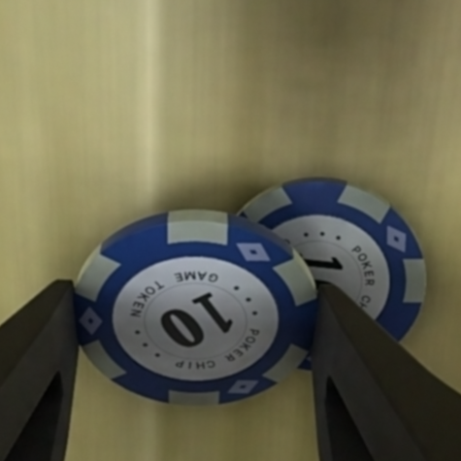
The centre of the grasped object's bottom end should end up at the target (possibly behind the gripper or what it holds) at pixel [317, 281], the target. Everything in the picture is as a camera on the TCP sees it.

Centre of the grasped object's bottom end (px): (195, 309)
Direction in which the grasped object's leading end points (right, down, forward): [0.00, -0.56, 0.83]
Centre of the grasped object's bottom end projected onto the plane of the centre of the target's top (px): (219, 258)

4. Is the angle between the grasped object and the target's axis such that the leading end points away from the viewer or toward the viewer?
Toward

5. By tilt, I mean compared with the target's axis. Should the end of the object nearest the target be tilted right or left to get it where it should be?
right

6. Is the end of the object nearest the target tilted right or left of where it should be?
left
